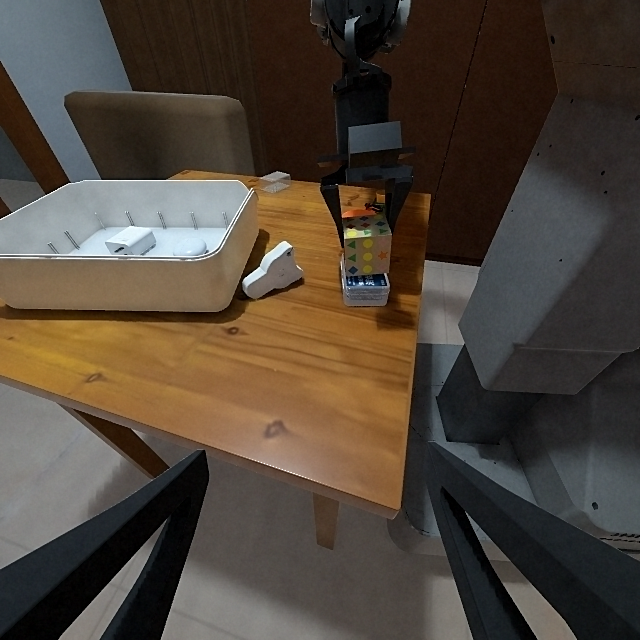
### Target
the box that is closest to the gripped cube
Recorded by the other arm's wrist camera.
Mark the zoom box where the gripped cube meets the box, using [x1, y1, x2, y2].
[300, 220, 400, 320]
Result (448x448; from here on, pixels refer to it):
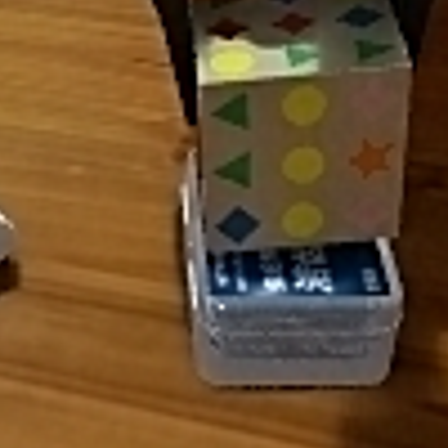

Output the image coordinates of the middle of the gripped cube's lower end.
[292, 193]

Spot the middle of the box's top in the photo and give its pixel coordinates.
[288, 217]

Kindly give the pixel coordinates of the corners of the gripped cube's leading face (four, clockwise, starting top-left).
[196, 152], [369, 137], [398, 238], [207, 254]

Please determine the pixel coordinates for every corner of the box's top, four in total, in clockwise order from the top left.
[185, 143], [360, 141], [408, 305], [202, 306]

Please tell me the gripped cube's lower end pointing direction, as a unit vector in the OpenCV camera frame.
[0.10, 0.71, 0.70]

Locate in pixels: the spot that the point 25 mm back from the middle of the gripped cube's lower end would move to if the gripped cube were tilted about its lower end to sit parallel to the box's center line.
[300, 119]

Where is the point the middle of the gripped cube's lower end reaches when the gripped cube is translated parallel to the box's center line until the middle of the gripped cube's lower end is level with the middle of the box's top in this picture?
[289, 216]

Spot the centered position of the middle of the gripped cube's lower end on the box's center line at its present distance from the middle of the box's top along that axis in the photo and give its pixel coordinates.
[290, 194]

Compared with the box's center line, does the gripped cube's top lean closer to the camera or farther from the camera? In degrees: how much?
2 degrees closer

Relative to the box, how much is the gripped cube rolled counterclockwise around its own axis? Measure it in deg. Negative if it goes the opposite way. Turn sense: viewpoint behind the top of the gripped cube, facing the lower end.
0

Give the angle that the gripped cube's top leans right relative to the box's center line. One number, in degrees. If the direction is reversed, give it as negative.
-5

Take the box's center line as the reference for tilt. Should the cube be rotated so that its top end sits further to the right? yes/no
yes

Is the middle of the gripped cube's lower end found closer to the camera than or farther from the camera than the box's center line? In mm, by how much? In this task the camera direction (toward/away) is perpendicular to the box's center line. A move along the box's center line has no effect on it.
Can't tell exactly from this view: somewhere between 1.0 mm closer and 10.0 mm farther. I'd look again from closer, or from another side.

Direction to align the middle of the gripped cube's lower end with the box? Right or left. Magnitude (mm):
0.4 mm left

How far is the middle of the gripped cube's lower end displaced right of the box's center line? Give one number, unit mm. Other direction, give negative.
0.4
